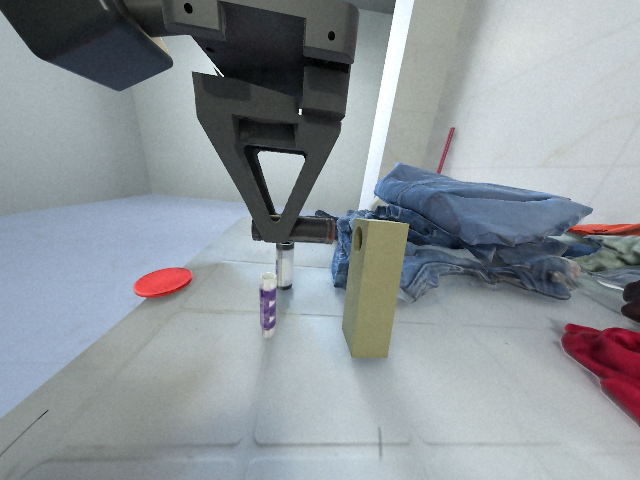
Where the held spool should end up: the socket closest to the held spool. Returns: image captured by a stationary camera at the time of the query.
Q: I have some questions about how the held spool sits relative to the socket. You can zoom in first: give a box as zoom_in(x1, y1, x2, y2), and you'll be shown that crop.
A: zoom_in(240, 170, 420, 350)
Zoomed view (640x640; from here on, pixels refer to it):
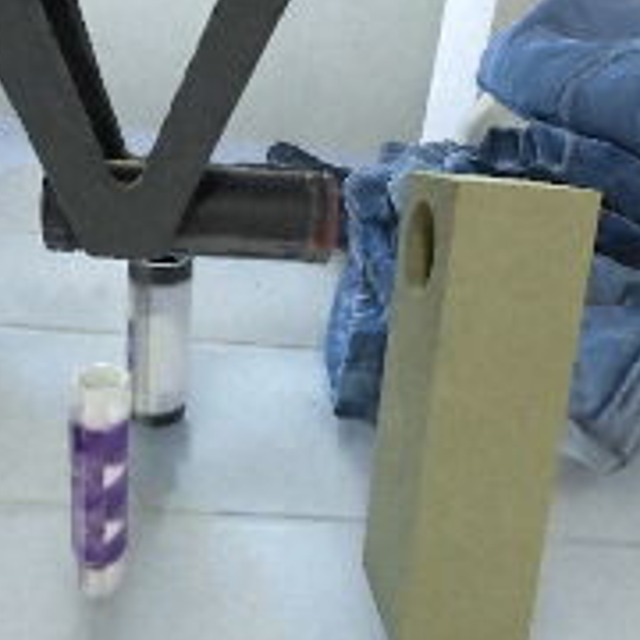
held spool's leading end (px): (327, 219)
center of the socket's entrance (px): (418, 247)
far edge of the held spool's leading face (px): (319, 219)
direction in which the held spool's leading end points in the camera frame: [0.99, 0.05, 0.13]
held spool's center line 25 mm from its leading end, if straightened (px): (210, 210)
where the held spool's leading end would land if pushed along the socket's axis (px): (420, 226)
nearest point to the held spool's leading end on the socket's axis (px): (326, 240)
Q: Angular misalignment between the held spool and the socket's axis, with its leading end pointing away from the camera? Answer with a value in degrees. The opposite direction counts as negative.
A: 1
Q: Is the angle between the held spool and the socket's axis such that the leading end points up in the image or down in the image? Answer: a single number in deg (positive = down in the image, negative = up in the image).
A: -1
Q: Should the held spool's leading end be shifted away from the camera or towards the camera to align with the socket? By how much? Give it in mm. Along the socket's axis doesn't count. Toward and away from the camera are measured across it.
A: Unclear from this view: somewhere between 2 mm towards and 9 mm away. A closer look or another angle would help.
